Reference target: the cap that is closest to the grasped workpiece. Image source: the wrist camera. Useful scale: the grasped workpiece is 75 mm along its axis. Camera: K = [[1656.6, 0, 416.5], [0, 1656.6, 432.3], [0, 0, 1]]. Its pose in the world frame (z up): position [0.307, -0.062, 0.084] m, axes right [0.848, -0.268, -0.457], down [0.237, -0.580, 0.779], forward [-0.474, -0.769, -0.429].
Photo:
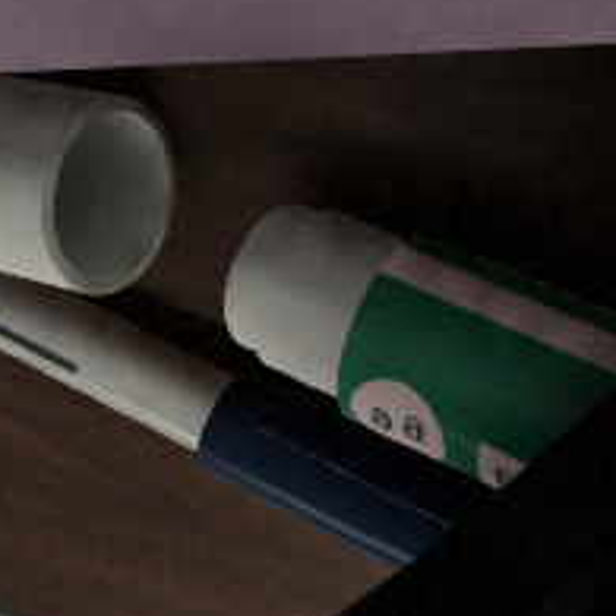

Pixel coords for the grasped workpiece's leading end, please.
(263,271)
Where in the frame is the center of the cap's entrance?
(113,197)
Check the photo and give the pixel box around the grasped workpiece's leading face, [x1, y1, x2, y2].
[219, 199, 304, 341]
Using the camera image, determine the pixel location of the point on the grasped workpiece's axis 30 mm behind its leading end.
(533,391)
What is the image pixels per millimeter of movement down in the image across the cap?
10.3
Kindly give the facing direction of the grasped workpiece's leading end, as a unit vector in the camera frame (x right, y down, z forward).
[-0.86, -0.40, 0.31]
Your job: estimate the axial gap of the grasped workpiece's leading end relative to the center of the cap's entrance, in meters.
0.013 m
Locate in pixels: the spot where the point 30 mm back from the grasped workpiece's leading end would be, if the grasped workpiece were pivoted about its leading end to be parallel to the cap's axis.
(533,333)
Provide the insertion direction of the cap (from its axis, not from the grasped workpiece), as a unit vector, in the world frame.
[-1.00, 0.00, 0.00]
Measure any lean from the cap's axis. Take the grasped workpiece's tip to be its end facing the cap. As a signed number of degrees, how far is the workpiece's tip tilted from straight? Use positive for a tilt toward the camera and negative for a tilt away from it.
+9°
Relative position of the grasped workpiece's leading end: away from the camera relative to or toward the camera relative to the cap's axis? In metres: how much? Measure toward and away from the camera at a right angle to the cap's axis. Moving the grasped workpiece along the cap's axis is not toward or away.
away, 0.009 m
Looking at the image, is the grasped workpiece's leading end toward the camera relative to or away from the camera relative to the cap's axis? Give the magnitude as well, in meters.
away, 0.009 m
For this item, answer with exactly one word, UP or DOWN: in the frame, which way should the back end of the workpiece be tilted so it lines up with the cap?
UP
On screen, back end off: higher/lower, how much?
Lower, 10°
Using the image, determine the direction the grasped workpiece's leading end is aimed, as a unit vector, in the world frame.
[-0.97, 0.22, -0.05]
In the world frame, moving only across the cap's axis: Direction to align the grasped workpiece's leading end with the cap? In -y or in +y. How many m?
+y, 0.009 m
